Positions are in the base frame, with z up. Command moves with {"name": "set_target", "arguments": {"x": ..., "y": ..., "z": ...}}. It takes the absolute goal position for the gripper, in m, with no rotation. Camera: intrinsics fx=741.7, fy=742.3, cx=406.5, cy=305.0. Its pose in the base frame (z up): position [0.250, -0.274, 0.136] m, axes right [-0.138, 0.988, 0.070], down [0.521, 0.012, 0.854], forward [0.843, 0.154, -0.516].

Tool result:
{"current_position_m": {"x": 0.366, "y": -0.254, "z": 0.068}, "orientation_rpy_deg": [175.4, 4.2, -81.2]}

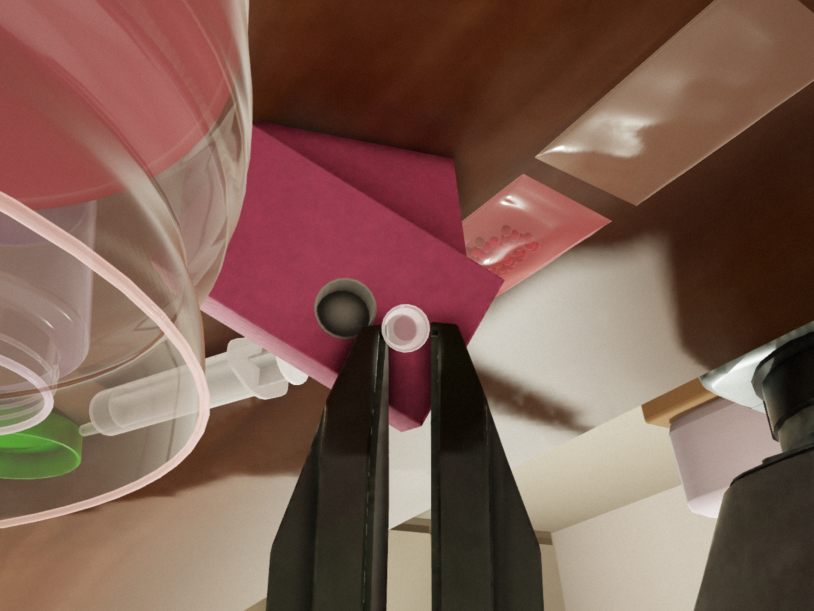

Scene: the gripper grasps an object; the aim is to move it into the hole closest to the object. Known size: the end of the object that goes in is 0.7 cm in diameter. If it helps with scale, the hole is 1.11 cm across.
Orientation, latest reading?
[175.4, 4.2, -81.2]
